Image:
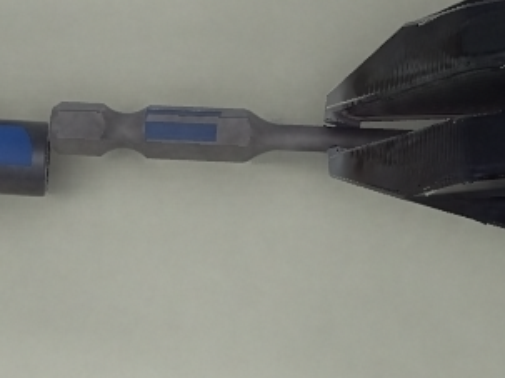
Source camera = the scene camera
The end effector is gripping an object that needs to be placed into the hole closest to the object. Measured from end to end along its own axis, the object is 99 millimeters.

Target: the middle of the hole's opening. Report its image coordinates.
[48, 159]
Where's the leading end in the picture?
[51, 127]
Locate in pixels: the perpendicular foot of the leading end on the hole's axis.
[51, 159]
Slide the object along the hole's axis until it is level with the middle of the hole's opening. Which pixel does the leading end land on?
[48, 127]
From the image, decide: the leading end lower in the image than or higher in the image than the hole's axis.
Higher
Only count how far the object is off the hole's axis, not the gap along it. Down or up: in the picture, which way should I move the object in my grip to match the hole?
down
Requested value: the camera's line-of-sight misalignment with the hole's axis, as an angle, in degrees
88°
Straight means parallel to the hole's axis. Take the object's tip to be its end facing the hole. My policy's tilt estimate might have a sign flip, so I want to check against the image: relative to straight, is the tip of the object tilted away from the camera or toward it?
The tip is tilted away from the camera.
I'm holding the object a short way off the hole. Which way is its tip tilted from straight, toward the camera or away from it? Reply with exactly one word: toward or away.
away
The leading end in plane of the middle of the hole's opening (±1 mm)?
Yes
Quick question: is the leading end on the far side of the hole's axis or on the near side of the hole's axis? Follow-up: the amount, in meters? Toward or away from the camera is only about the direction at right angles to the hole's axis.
Hard to tell from this view: probably between 0.0160 m to the near side and 0.0130 m to the far side. A closer look or another angle would help.
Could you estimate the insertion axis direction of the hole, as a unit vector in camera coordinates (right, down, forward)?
[-1.00, -0.06, 0.07]
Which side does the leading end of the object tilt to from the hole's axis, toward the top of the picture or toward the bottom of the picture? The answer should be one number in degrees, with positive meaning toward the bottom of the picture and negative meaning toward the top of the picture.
+1
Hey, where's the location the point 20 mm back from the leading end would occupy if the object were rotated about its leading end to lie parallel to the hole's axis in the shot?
[204, 136]
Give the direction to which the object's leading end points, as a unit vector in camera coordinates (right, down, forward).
[-0.99, -0.05, 0.13]
